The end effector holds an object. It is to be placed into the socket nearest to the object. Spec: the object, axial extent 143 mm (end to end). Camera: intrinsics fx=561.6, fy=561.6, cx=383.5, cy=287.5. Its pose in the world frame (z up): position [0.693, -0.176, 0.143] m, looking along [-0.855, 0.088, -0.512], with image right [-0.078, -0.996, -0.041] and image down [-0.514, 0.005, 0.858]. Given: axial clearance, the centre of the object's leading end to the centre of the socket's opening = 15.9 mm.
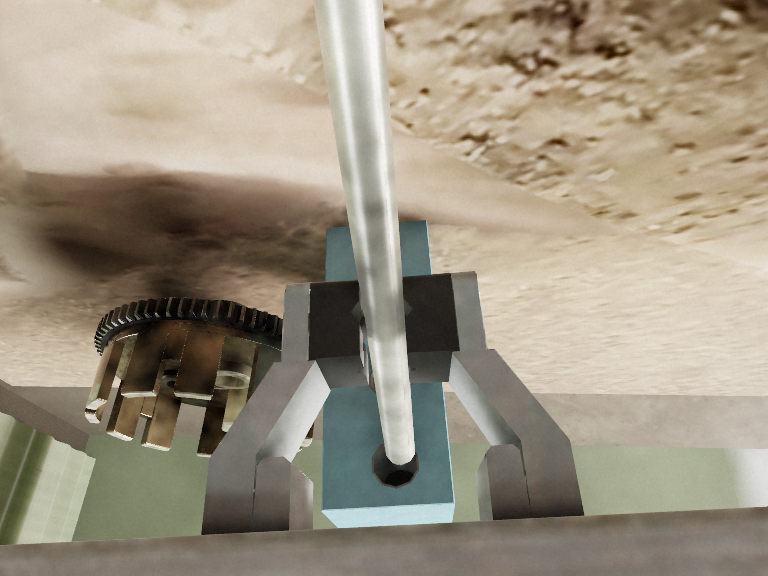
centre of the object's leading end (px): [400, 450]
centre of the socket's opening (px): [395, 463]
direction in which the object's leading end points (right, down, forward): [0.07, 0.66, 0.75]
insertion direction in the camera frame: [0.08, 0.51, 0.85]
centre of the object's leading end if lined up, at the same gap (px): [391, 450]
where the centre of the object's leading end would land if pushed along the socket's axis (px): [403, 463]

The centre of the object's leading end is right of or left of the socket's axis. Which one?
right

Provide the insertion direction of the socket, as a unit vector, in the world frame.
[-1.00, 0.00, 0.00]

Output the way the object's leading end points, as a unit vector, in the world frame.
[-0.98, 0.00, 0.18]

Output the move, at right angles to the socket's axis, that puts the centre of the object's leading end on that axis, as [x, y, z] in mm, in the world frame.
[0.0, 2.6, 0.1]

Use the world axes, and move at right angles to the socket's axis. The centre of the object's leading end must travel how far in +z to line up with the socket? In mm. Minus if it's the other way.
0.1

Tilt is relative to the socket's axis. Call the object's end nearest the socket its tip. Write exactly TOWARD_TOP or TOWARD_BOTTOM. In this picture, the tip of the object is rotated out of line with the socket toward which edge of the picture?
TOWARD_BOTTOM

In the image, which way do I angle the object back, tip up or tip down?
Tip up
